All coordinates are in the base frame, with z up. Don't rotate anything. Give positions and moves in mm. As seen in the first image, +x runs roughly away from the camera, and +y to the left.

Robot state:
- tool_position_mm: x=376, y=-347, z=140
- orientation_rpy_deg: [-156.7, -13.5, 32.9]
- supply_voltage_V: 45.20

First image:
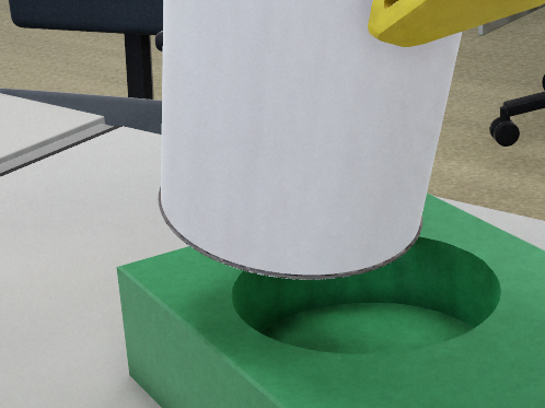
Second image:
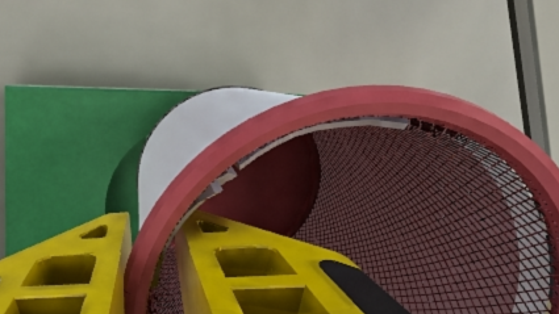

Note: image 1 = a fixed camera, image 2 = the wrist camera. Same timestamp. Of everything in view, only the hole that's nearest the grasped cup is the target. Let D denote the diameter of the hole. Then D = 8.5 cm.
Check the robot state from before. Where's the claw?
x=376, y=-347, z=140
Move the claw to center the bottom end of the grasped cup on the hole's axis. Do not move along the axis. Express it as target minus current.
x=4, y=-23, z=0
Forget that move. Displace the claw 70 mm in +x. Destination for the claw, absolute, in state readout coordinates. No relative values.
x=446, y=-347, z=140
